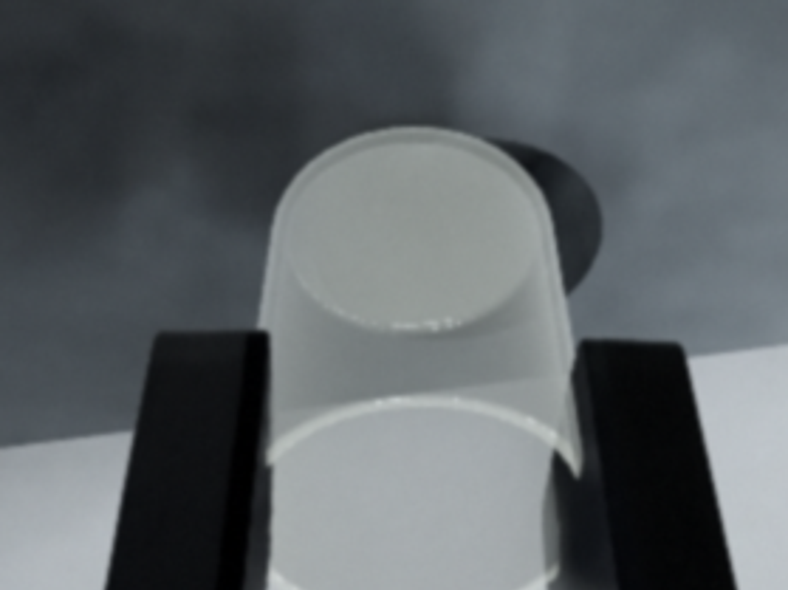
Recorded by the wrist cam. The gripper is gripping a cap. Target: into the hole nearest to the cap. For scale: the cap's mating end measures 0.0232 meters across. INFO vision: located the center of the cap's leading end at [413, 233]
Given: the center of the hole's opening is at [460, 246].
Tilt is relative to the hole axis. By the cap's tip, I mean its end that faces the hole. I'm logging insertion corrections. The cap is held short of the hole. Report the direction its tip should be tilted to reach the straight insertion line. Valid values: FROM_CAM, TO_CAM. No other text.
TO_CAM
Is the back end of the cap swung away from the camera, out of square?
No
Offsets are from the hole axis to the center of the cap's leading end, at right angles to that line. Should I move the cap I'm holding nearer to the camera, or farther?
I should move it farther.
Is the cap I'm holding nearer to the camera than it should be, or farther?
It's nearer than it should be.
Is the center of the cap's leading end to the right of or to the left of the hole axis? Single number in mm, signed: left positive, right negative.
3.7
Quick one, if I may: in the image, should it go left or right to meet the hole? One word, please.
right
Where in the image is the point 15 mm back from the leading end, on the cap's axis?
[416, 366]
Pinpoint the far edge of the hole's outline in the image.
[472, 338]
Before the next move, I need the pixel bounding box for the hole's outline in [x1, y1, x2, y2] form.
[314, 138, 602, 339]
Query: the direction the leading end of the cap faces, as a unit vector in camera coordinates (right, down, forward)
[-0.08, -0.63, 0.77]
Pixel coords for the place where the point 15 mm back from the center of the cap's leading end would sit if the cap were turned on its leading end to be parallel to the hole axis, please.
[432, 377]
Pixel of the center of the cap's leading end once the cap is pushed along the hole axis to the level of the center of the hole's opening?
[411, 216]
